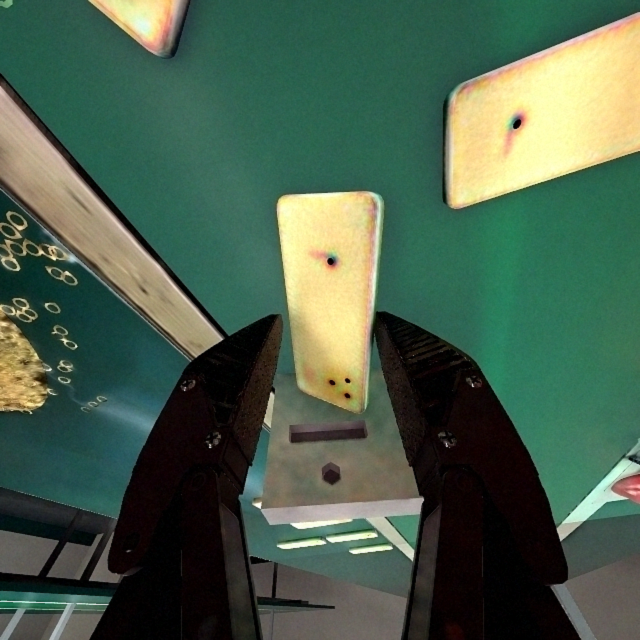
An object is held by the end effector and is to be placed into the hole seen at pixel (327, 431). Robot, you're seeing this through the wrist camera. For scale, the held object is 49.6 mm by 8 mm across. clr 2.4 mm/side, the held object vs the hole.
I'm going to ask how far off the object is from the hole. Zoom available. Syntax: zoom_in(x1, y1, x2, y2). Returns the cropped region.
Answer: zoom_in(160, 210, 500, 550)
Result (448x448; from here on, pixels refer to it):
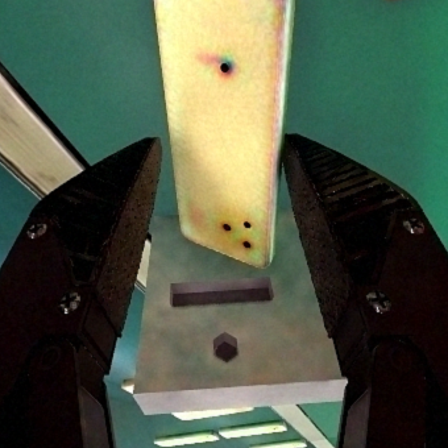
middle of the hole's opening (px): (221, 291)
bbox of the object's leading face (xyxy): [183, 229, 270, 271]
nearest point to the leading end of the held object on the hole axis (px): (220, 267)
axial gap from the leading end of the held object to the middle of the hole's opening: 23.6 mm

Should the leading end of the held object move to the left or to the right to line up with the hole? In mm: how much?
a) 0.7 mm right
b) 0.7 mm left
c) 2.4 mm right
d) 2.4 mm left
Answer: d
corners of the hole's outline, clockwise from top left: (170, 283), (269, 276), (274, 300), (169, 307)

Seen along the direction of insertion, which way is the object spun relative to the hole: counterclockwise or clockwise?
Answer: It's spun clockwise.

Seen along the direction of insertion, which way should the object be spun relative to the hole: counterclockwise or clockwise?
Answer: It should be spun counterclockwise.

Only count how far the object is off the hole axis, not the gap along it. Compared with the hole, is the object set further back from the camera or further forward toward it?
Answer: Further back

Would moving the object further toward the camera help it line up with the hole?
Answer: Yes
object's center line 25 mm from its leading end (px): (223, 211)
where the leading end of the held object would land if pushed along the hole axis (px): (225, 274)
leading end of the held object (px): (225, 249)

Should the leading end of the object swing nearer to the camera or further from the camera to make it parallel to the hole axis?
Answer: further

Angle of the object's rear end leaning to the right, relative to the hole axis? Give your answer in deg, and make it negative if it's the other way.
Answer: 0

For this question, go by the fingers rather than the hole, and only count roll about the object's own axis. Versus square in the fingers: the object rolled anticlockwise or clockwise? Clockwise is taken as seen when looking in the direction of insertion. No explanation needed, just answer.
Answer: clockwise
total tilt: 9 deg
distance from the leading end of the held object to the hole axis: 10.3 mm
